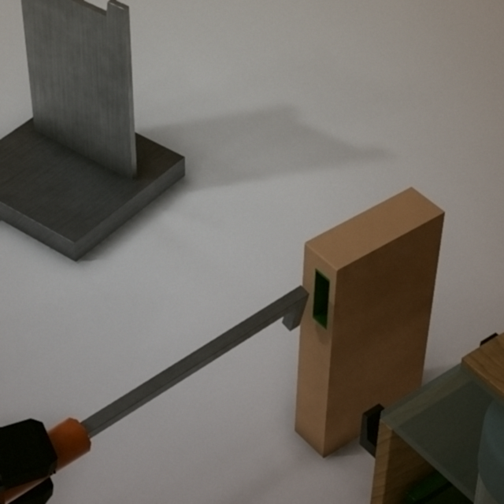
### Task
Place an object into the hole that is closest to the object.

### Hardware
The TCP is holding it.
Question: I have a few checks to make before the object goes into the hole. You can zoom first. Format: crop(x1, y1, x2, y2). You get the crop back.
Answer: crop(50, 160, 350, 460)
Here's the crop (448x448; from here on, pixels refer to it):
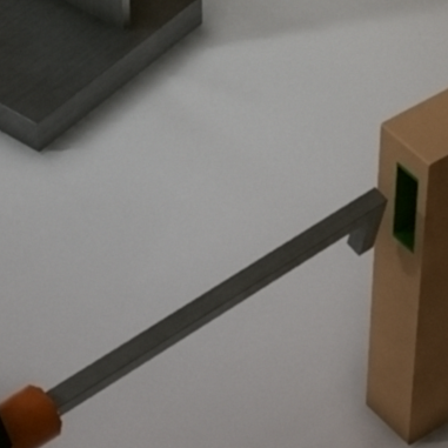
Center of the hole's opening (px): [405, 208]
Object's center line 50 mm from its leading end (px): [217, 316]
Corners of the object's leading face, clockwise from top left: [375, 185], [389, 199], [373, 247], [360, 233]
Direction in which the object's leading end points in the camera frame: [0.75, -0.45, 0.49]
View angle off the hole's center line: 60.8°
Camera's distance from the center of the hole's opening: 53.8 cm
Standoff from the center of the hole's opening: 8.2 mm
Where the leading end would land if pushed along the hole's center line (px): [400, 203]
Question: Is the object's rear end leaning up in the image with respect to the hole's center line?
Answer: No
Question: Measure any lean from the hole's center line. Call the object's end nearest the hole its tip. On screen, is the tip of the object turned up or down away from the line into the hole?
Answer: up
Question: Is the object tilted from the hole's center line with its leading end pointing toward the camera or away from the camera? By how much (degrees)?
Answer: Away, 1.3°
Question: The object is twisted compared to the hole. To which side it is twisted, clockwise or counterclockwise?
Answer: Clockwise
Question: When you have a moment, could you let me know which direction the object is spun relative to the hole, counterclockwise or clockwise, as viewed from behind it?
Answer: Clockwise
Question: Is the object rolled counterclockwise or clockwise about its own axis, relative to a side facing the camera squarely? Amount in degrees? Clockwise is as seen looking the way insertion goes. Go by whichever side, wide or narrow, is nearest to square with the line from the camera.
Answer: Counterclockwise, 22.7°
